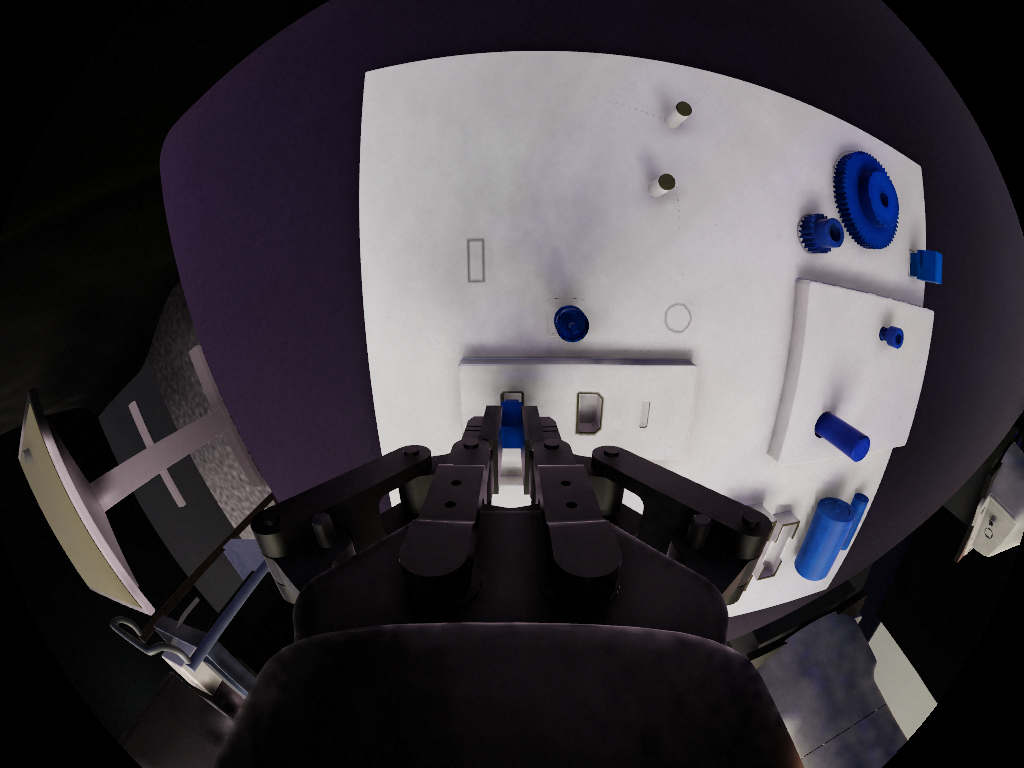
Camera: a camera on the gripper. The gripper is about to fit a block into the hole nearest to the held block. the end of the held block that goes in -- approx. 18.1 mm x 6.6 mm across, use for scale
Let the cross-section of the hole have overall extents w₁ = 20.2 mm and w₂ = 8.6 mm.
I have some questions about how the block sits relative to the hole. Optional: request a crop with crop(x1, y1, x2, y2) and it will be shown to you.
crop(480, 360, 580, 460)
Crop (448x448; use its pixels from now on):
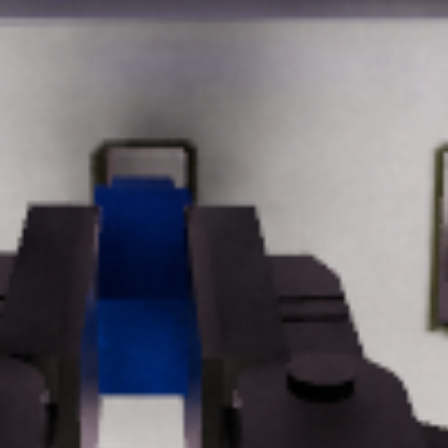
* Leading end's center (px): (145, 257)
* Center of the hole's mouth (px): (146, 239)
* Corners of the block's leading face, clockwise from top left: (111, 176), (173, 174), (178, 336), (117, 338)
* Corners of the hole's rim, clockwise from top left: (104, 149), (185, 149), (187, 325), (109, 324)
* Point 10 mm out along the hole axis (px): (141, 276)
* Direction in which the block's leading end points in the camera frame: [-0.01, -0.22, 0.97]
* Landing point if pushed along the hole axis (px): (147, 243)

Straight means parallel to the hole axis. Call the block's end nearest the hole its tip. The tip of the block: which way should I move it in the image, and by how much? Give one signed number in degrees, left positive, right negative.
-3°

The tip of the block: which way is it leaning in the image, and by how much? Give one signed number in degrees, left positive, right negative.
3°

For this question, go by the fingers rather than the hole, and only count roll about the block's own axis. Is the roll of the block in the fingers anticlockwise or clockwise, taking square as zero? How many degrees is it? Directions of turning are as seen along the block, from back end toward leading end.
Anticlockwise, 2°

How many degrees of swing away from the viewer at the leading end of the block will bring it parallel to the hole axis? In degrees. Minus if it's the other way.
-5

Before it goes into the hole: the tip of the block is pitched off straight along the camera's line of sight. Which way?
Away from the lens

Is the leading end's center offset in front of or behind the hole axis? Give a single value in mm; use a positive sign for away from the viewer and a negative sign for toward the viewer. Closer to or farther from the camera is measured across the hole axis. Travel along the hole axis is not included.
0
